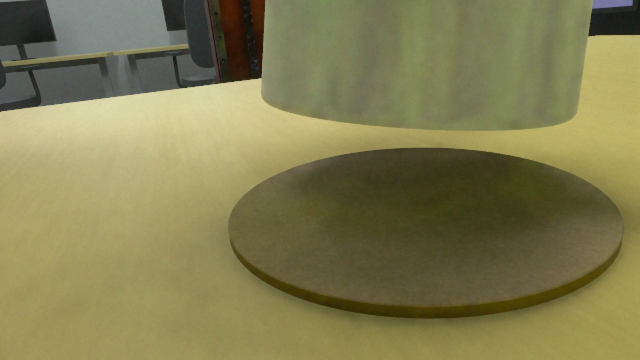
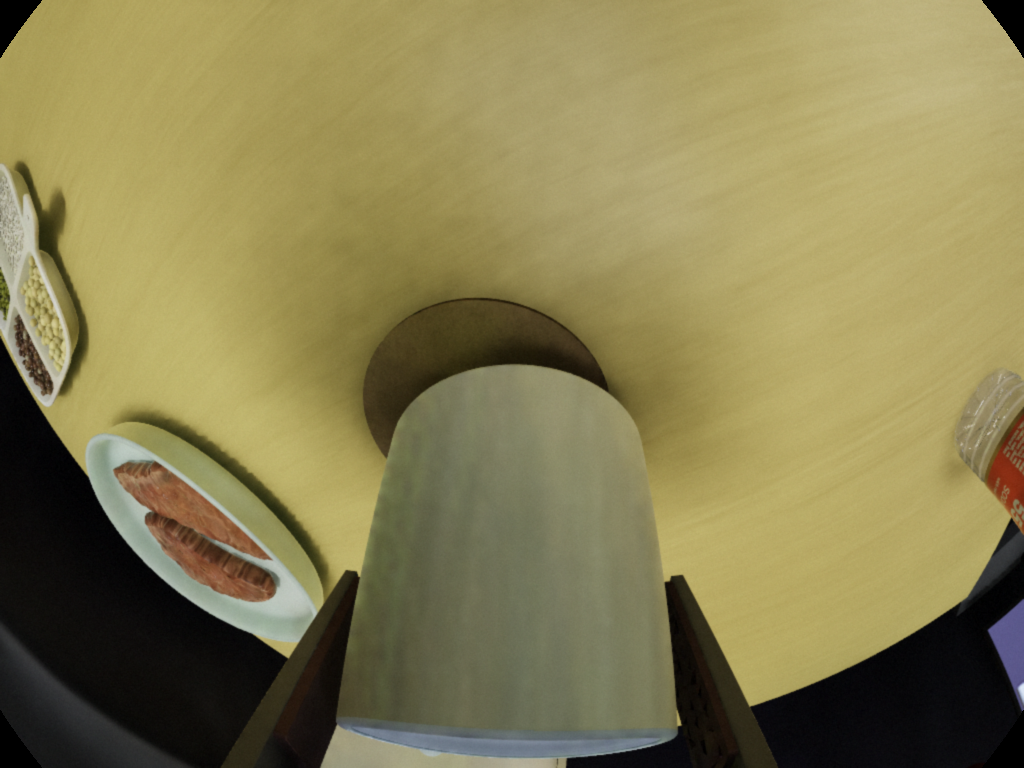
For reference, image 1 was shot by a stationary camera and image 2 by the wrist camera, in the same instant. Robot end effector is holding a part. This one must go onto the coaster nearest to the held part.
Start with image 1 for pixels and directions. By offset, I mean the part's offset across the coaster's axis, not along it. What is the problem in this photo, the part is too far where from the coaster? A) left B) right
B
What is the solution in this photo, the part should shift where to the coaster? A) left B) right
A
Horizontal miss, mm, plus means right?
1 mm
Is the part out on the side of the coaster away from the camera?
Yes
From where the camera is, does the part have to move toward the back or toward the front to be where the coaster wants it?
front
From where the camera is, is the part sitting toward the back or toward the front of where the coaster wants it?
back
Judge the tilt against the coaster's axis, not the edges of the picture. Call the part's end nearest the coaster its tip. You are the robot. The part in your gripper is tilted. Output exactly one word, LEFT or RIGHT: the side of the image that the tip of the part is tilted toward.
LEFT
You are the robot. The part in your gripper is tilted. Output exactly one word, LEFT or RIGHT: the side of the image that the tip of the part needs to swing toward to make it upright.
RIGHT
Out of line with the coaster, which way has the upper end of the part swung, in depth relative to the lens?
Away from the lens
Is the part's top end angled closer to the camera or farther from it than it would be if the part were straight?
It's angled farther from the camera.
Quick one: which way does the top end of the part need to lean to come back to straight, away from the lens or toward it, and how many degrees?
Toward the lens, 3°
